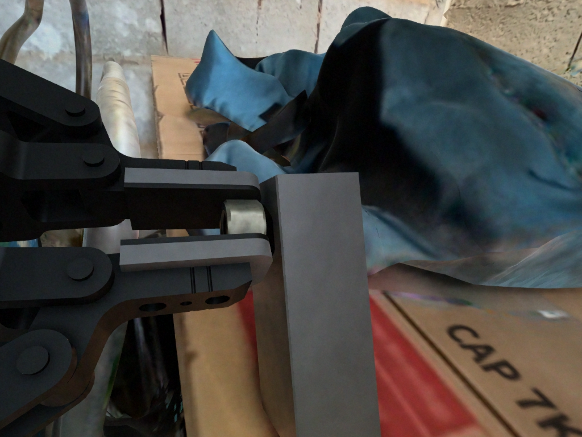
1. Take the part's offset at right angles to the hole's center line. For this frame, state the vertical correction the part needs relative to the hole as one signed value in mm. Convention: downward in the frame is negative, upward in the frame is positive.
-2.4 mm
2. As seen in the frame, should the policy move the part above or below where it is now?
Below
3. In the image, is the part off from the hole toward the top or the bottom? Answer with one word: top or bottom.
top
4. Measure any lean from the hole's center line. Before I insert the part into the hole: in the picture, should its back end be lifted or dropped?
Dropped
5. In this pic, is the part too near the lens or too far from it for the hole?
Too near
